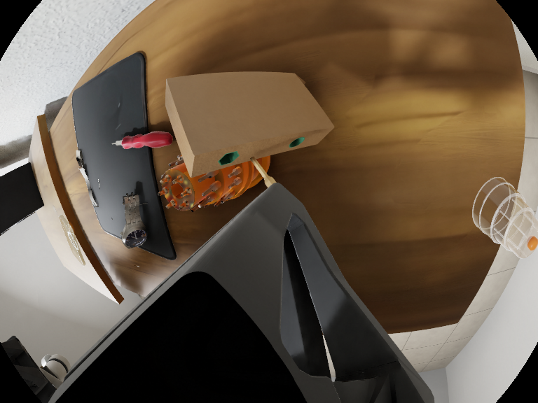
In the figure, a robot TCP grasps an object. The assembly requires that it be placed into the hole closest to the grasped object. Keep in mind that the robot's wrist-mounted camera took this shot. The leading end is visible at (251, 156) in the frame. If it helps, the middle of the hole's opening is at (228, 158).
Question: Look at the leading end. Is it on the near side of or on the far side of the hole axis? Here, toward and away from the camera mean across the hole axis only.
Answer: far side

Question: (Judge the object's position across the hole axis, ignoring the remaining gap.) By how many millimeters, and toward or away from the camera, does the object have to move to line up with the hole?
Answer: 6.7 mm toward the camera.

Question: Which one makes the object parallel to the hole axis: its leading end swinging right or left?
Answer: right

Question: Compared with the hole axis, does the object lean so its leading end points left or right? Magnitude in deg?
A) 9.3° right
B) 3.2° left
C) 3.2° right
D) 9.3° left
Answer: D

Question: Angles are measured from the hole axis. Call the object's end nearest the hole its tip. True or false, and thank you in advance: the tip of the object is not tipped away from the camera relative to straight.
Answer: True

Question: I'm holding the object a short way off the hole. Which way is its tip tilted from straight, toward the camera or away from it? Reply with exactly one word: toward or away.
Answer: toward
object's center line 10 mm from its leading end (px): (267, 178)
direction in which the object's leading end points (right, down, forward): [-0.59, -0.81, 0.00]
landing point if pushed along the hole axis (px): (250, 155)
